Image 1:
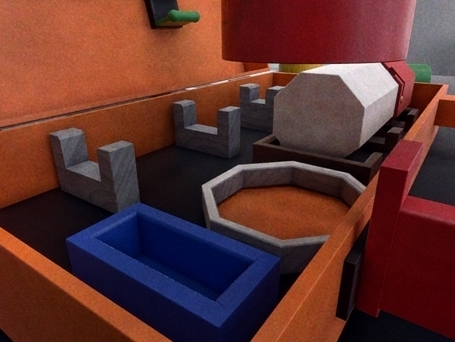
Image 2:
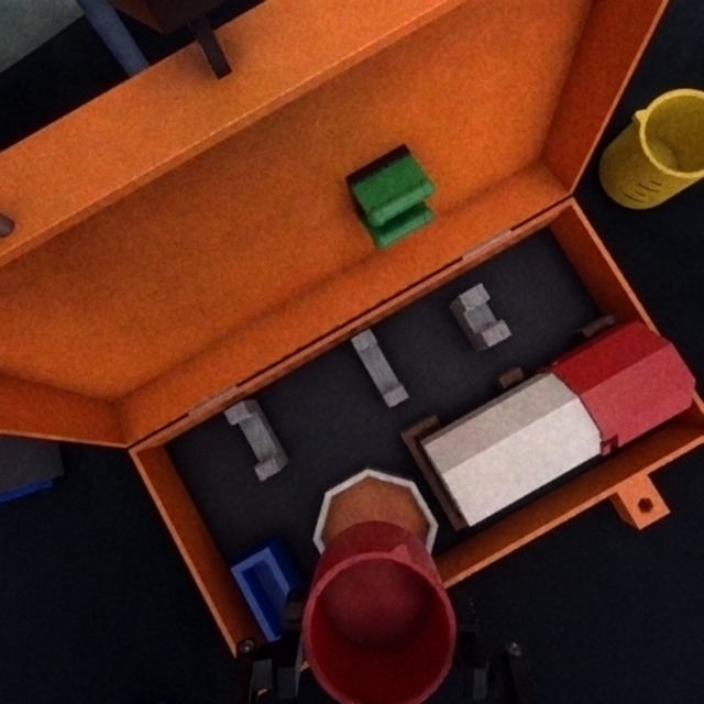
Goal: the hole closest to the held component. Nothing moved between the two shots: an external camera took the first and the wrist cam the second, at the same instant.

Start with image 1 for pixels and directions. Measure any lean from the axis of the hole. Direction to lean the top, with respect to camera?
Toward the camera.
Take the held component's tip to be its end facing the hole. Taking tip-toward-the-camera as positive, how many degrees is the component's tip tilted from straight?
2 degrees
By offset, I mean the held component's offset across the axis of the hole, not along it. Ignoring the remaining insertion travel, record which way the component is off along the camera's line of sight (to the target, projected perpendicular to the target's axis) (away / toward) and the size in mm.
Toward, 5 mm
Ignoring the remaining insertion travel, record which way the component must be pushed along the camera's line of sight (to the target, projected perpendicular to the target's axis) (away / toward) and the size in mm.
Away, 5 mm
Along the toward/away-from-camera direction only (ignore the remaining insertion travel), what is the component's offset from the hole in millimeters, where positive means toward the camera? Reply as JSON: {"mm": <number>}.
{"mm": 5}
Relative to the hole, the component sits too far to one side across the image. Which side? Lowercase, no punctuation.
right
